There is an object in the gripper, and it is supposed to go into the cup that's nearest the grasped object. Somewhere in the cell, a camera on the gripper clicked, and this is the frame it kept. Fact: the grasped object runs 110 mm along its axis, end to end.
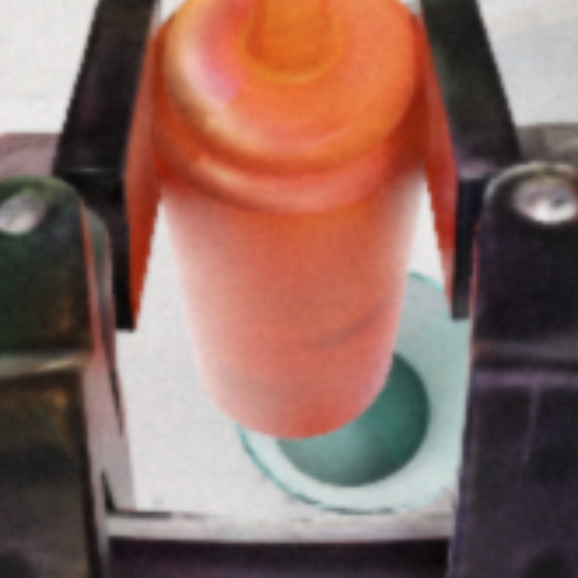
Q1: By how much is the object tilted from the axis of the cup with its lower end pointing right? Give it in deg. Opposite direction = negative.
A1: -1
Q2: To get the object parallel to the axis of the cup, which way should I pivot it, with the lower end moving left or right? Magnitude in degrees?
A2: right, 1 degree
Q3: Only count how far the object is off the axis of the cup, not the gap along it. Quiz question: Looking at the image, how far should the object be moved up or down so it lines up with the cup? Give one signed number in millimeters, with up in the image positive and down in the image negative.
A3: -7 mm
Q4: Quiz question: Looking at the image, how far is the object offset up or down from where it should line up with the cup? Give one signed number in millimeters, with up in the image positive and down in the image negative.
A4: +7 mm
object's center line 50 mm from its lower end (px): (299, 242)
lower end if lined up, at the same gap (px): (370, 385)
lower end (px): (292, 349)
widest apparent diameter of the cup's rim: 263 px
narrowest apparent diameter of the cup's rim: 239 px
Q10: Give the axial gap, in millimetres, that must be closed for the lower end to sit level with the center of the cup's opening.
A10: Hard to tell when looking along the axis: probably 0 to 13 mm. A side view would settle it.
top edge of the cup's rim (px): (366, 266)
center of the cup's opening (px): (368, 388)
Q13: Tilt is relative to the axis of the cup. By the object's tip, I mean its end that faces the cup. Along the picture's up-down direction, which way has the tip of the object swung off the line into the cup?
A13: Downward
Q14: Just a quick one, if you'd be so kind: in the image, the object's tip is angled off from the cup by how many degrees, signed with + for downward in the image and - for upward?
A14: +10°
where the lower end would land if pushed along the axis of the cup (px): (292, 352)
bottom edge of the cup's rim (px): (370, 513)
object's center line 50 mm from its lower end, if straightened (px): (294, 299)
